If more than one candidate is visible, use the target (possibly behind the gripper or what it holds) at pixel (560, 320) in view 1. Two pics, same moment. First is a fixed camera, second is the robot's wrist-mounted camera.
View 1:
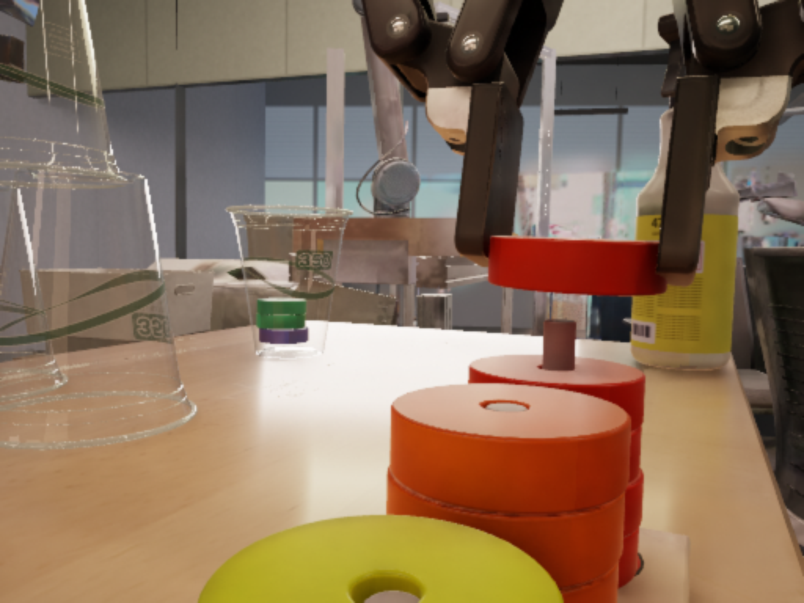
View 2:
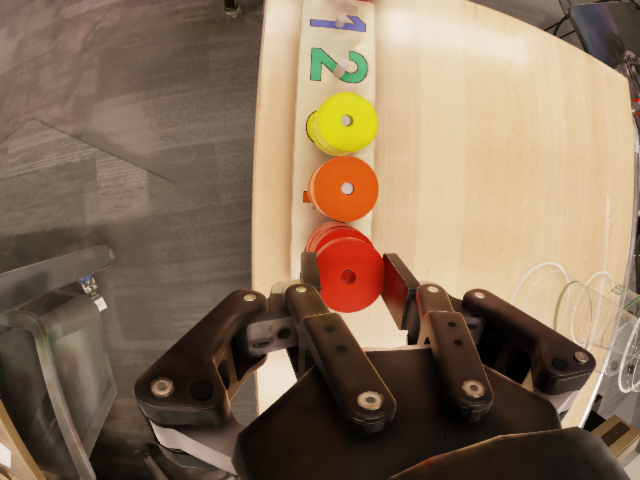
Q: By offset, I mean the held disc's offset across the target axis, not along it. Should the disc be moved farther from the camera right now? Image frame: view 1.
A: No
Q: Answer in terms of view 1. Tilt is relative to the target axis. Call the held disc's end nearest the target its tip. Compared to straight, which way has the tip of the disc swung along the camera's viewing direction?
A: Away from the camera
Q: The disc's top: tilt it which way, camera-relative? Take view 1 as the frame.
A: Away from the camera.
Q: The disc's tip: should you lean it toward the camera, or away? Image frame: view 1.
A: toward
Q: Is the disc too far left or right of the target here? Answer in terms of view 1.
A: right
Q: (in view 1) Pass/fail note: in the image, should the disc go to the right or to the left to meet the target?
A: To the left
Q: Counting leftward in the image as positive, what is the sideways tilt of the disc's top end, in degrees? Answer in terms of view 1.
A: -1.7°
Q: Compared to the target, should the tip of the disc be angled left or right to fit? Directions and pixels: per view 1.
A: Right.
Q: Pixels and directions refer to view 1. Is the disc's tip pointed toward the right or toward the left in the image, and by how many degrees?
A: Toward the left, 1.7°
